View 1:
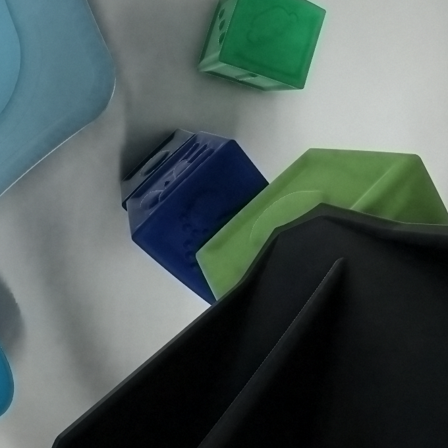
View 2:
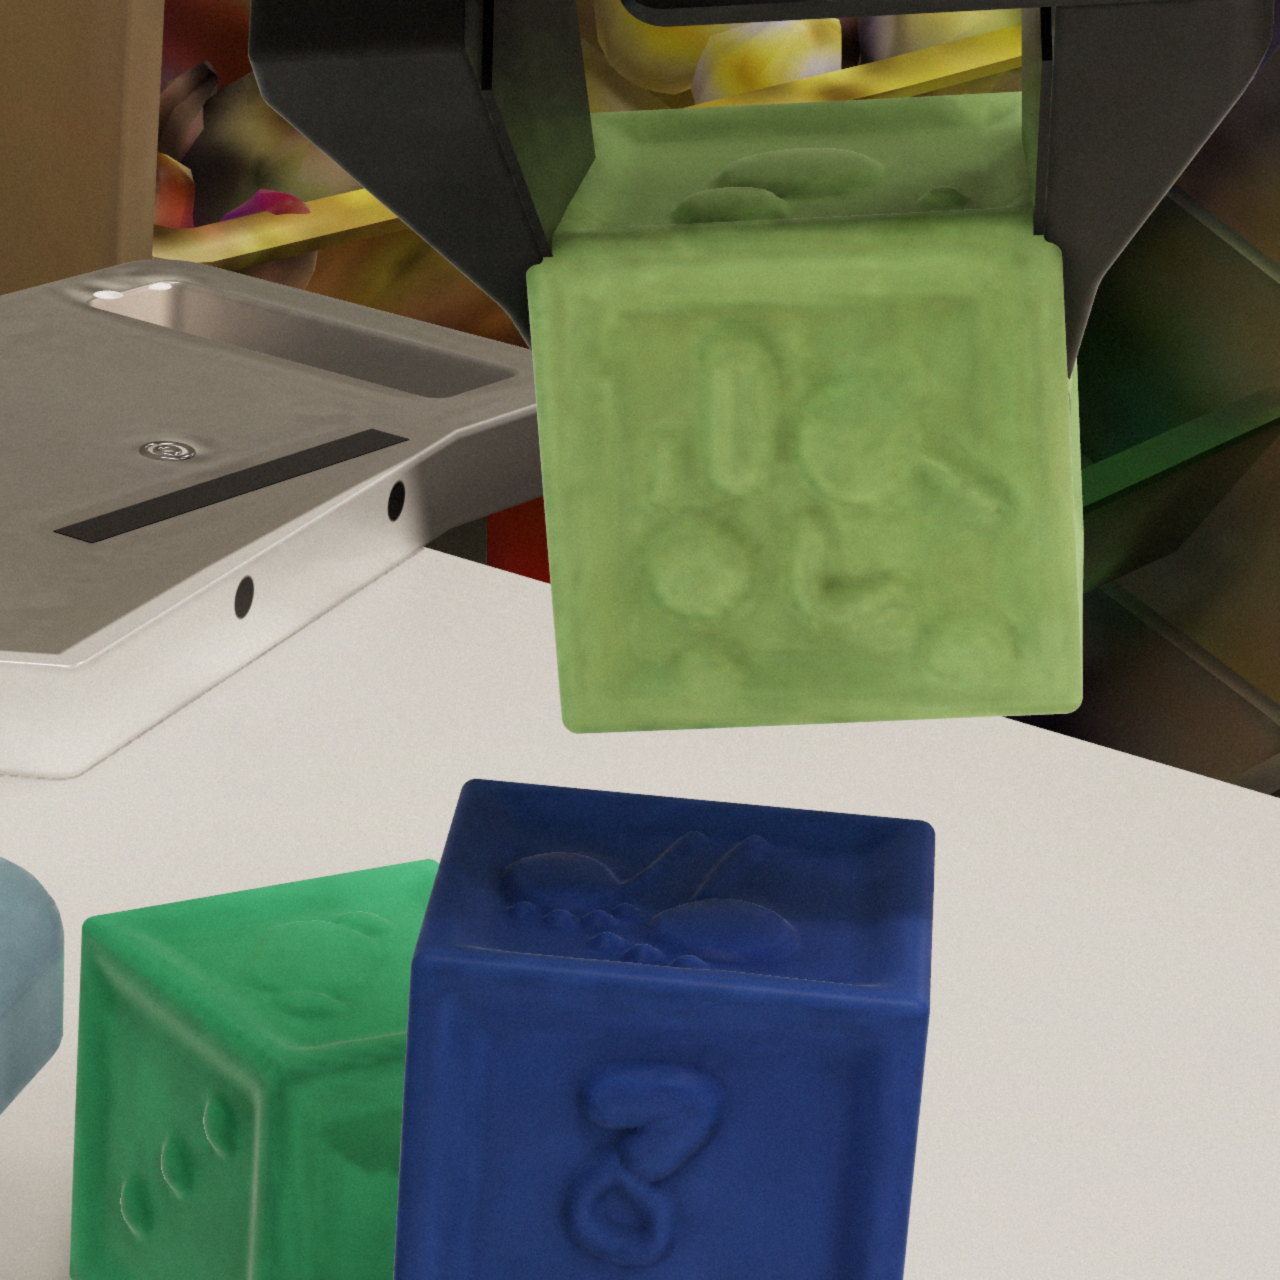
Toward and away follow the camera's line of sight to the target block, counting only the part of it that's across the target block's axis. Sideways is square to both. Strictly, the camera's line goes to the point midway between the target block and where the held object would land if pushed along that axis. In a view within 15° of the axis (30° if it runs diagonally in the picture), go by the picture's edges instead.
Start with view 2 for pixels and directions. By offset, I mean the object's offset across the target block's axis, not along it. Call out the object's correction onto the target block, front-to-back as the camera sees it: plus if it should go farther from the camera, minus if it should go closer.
-14.1 mm
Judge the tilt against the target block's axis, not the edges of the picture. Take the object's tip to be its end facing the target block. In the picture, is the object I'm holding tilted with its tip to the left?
No
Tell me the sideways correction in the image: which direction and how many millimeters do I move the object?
Left, 13.7 mm
